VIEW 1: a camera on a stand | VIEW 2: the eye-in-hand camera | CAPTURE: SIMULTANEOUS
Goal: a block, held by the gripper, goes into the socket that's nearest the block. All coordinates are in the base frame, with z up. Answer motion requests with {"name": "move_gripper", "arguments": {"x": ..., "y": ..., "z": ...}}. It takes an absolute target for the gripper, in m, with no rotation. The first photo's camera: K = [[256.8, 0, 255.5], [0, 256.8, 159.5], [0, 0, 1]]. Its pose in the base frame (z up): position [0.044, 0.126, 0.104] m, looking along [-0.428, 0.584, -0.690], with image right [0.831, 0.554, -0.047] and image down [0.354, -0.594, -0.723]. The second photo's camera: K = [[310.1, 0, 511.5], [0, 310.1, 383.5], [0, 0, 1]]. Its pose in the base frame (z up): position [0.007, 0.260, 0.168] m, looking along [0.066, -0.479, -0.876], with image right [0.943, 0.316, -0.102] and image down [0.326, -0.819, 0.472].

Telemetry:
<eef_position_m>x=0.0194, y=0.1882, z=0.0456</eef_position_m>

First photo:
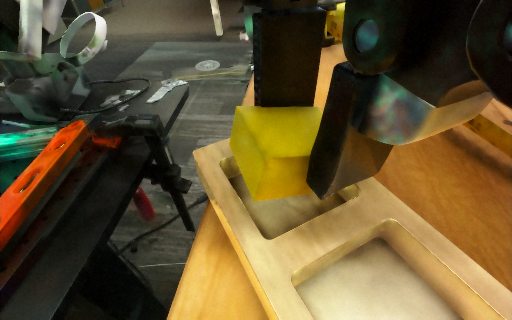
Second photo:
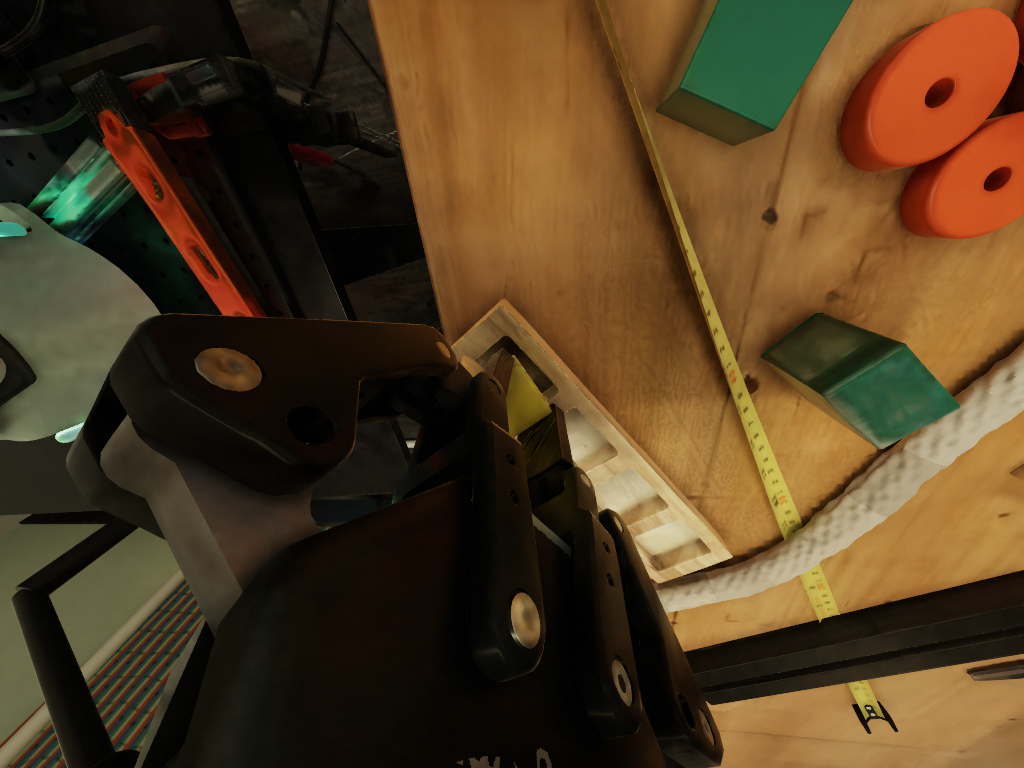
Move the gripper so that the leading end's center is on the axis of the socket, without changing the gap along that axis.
{"name": "move_gripper", "arguments": {"x": 0.0194, "y": 0.1901, "z": 0.0456}}

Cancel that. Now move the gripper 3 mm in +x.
{"name": "move_gripper", "arguments": {"x": 0.0224, "y": 0.1882, "z": 0.0456}}
